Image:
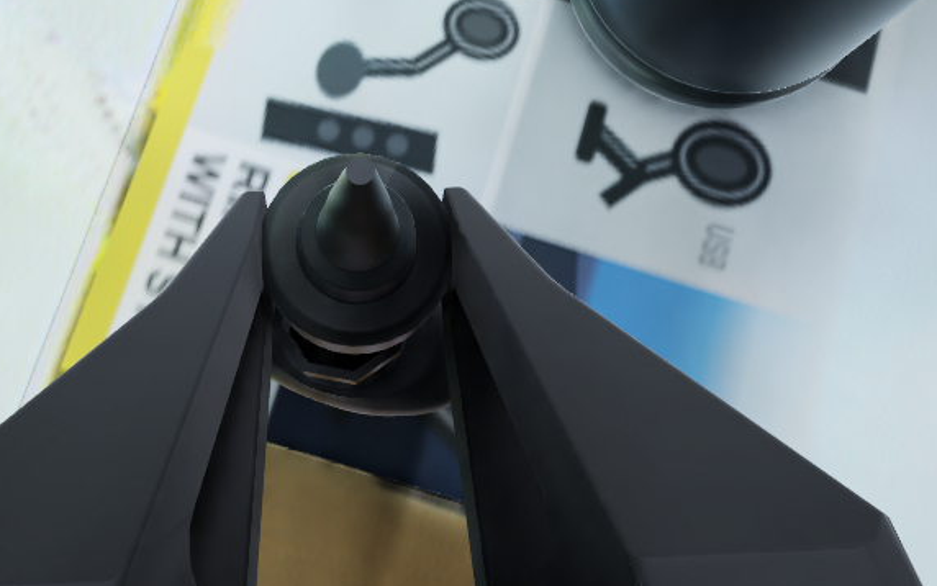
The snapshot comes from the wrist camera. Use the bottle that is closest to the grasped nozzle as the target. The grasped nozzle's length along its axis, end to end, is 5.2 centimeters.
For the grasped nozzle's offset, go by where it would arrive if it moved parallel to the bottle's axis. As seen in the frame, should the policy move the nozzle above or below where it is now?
Below
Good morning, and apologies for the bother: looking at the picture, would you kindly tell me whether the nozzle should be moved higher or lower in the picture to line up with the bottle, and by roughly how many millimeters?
Lower, by 7 mm
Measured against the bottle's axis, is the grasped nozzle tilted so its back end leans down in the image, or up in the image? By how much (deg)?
Down, 1°
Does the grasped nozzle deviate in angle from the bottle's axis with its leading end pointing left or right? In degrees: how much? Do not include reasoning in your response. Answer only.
Left, 1°
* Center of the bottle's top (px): (341, 311)
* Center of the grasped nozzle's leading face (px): (356, 266)
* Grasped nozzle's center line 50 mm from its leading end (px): (360, 177)
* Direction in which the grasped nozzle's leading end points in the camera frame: [-0.05, 0.16, 0.99]
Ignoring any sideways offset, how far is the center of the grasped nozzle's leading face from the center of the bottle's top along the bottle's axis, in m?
Unclear from nearly end-on: probably 0.000 to 0.011 m. A side view would settle it.
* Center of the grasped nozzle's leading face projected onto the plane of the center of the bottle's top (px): (356, 268)
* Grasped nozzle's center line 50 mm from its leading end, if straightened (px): (353, 171)
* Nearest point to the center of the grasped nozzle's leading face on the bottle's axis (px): (341, 309)
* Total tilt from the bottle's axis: 1°
